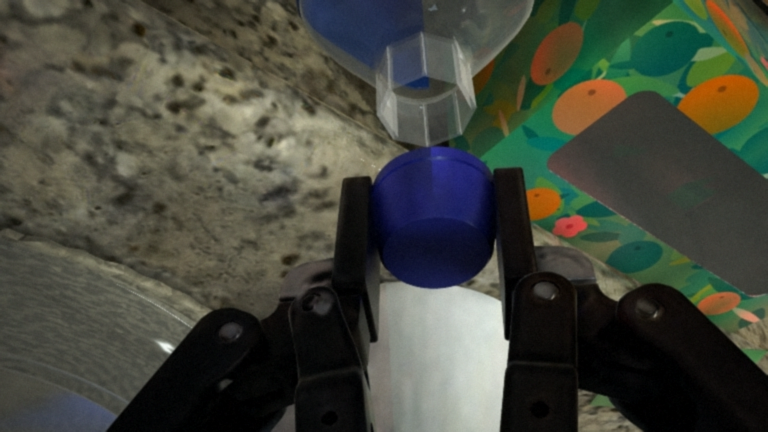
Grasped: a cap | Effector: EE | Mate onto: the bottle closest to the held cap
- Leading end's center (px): (433, 191)
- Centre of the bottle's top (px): (426, 111)
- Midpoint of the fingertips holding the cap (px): (435, 203)
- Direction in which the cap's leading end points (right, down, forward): [0.02, -0.71, 0.71]
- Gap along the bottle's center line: 19.4 mm
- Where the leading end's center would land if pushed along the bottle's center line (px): (429, 139)
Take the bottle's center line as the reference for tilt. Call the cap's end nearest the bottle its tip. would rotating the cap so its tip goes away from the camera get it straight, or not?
no
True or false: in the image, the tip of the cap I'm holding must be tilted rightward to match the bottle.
False
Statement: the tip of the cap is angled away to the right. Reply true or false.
true
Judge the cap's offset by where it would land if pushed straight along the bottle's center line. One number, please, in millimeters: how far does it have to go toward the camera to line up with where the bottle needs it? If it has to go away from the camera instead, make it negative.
+10.1 mm
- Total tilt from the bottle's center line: 4°
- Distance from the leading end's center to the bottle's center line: 10.1 mm
